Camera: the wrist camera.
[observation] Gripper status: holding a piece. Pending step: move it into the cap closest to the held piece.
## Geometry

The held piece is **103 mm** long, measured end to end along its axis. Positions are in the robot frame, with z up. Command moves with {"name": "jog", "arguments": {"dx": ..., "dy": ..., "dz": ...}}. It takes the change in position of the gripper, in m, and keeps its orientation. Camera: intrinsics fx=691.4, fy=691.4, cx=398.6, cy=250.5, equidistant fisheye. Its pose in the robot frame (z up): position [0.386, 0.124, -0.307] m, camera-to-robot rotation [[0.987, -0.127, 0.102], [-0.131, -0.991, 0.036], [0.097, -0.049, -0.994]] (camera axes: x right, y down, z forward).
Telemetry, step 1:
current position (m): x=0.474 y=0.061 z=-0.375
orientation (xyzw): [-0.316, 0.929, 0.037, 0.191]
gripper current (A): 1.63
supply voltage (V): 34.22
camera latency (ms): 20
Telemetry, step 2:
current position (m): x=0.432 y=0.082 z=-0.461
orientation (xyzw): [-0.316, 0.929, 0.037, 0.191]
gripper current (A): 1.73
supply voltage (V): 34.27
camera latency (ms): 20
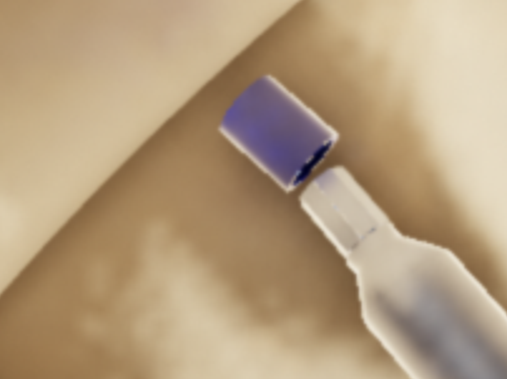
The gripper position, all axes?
x=0.432 y=0.082 z=-0.461
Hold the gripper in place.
{"name": "jog", "arguments": {"dx": 0.000, "dy": 0.000, "dz": 0.000}}
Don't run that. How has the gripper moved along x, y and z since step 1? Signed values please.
x=-0.042 y=0.021 z=-0.086
